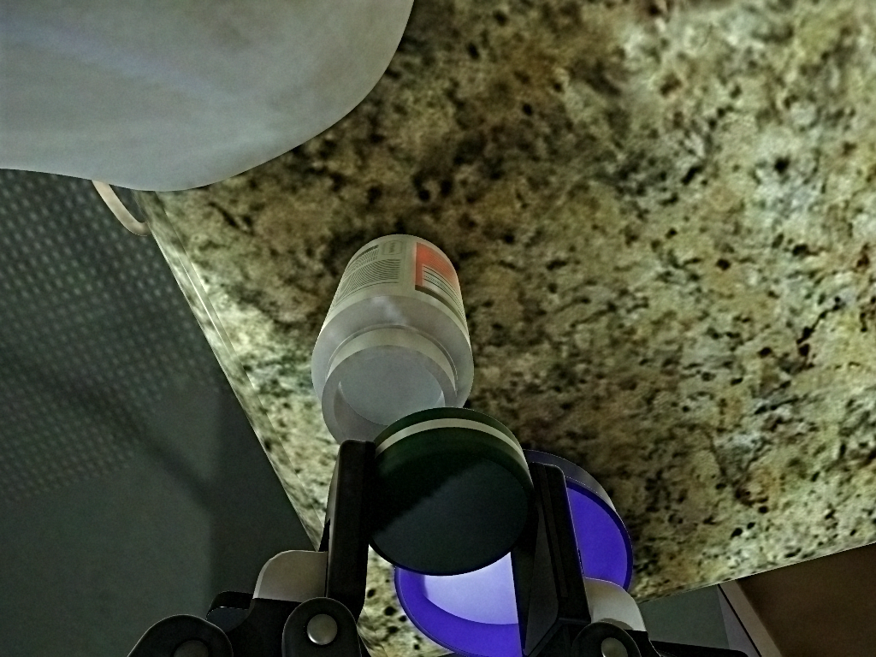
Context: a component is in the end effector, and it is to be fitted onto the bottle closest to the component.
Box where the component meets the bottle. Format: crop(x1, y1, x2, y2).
crop(240, 170, 690, 620)
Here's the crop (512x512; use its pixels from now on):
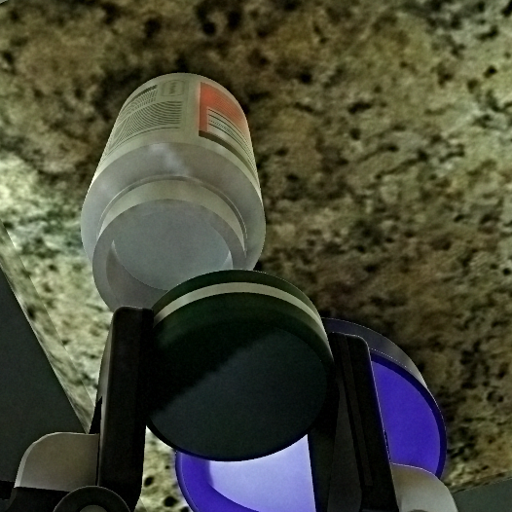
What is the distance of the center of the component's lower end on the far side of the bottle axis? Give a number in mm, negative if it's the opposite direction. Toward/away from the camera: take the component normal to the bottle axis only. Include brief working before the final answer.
Leading end at [230, 346], bottle at [169, 269]
Gap along the axis ≈ 27.5 mm
Pushed straight on, it lands at [227, 280]
Its miss has a component of 9.9 px to the far side
Scale that way ≈ 3.58 px/mm
Offset = 9.9 / 3.58 = 2.8 mm
Answer: 2.8
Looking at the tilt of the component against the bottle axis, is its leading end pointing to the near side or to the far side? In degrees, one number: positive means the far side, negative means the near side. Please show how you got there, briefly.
If it were straight, the component would be seen about 35° from end-on
It's seen about 41° from end-on
Its tail end leans 41 - 35 = 6° to the far side, so its leading end points to the near side
Answer: -6
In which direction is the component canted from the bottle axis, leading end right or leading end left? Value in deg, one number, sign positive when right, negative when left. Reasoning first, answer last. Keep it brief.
Leading end at [230, 346]
10 mm back along its center line: [235, 379]
If it were straight, that would be at [232, 375]
The difference has a component of 2.9 px right
At about 5.05 px/mm, that's 2.9 / 5.05 = 0.6 mm
Its tail end leans asin(0.6 / 10) = 3° that way, so its leading end points left
Answer: -3
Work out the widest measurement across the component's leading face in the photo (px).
188 px
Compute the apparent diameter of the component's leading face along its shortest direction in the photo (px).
145 px
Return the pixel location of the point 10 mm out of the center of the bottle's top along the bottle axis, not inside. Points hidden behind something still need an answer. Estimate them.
[167, 290]
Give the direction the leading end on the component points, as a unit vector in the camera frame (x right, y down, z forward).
[-0.08, -0.47, 0.88]
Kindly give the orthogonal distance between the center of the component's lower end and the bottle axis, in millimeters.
14.4 mm
